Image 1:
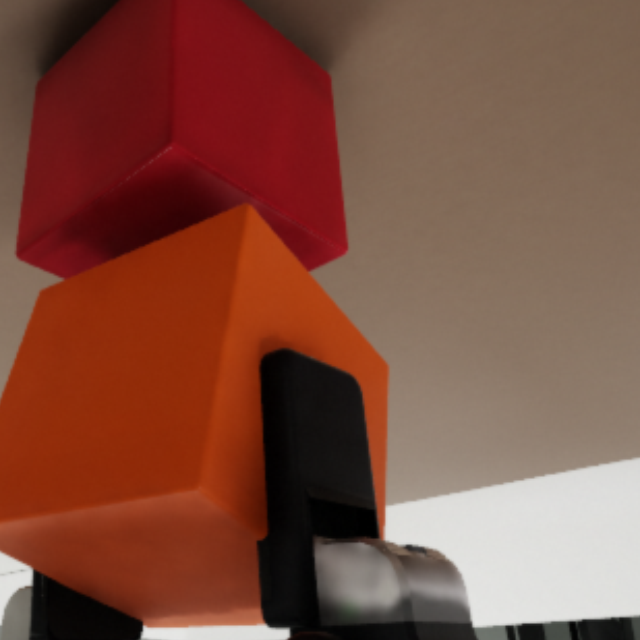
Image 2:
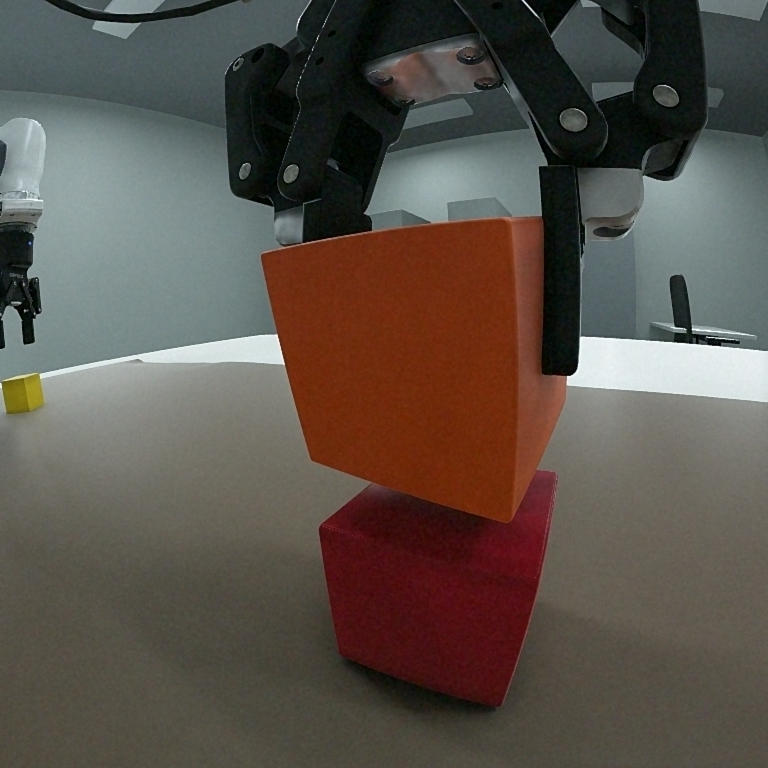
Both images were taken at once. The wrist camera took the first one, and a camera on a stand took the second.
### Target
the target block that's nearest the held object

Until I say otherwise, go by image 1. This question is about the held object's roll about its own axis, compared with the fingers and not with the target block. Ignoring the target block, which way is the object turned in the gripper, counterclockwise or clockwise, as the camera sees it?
It's turned clockwise in the gripper.

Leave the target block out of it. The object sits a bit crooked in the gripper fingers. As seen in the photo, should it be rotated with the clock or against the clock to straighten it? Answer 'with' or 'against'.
against
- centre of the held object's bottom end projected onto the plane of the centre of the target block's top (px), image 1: (213, 260)
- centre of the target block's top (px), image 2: (455, 498)

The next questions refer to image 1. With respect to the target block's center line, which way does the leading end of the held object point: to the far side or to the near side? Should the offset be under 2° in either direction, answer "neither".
far side
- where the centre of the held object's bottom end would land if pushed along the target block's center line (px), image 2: (447, 485)
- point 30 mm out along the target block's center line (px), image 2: (457, 377)
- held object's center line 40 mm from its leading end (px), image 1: (177, 520)
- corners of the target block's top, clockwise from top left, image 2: (314, 525), (406, 450), (559, 469), (541, 579)
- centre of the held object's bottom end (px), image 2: (448, 432)
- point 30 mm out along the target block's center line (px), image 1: (178, 396)

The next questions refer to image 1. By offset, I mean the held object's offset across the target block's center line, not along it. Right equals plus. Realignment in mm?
-7 mm
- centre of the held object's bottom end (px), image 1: (214, 326)
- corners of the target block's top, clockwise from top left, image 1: (10, 260), (170, 141), (353, 254), (186, 334)

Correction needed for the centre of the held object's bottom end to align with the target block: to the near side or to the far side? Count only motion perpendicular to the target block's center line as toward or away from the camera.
near side

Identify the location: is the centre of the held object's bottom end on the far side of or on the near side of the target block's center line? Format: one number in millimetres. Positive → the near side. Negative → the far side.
-1
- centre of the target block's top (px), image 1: (180, 257)
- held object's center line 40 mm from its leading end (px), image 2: (432, 267)

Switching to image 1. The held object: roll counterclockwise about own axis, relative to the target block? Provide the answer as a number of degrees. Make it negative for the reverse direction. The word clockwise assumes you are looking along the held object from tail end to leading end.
-8

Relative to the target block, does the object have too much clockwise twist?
Yes.
